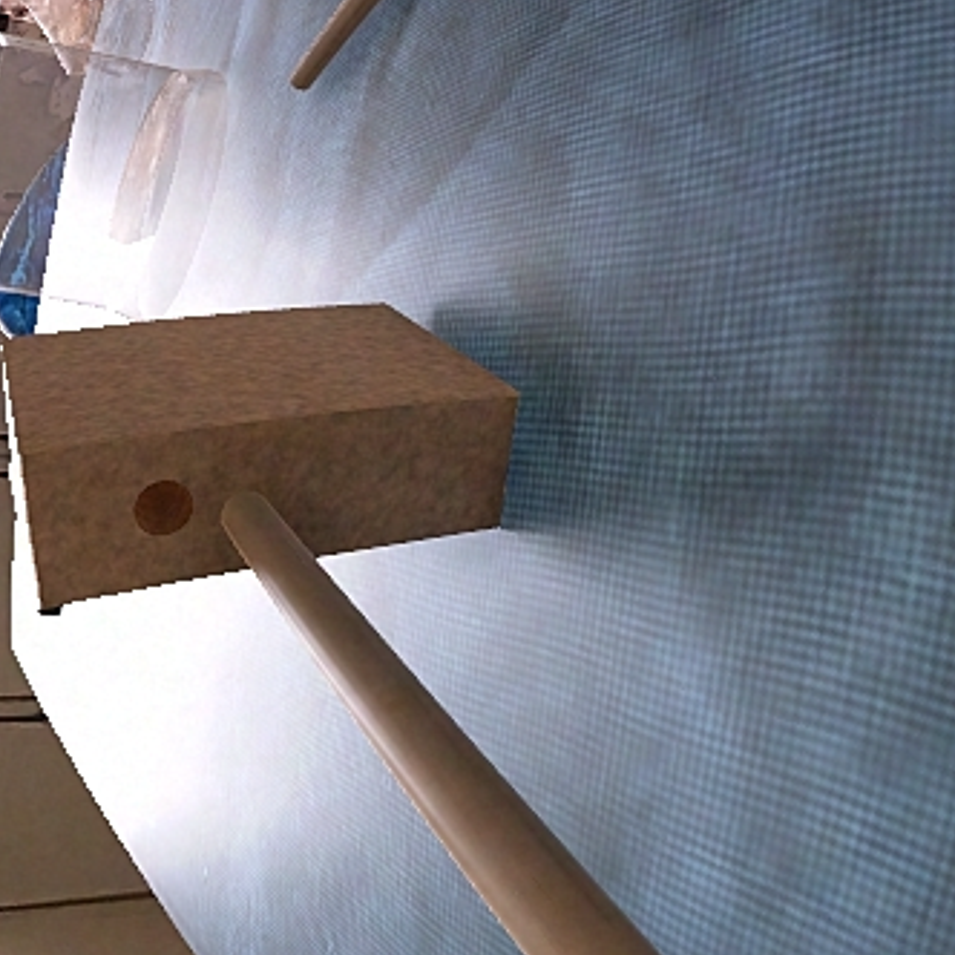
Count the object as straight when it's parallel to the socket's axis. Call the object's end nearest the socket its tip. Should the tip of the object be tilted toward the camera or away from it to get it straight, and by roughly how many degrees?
Away from the camera, 2°
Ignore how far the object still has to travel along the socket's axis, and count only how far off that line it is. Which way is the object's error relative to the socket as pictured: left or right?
Right
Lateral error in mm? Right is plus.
7 mm
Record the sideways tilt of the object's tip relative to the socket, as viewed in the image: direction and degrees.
Left, 2°
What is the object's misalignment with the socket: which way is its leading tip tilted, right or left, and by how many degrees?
Left, 2 degrees
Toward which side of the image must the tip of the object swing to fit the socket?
Right
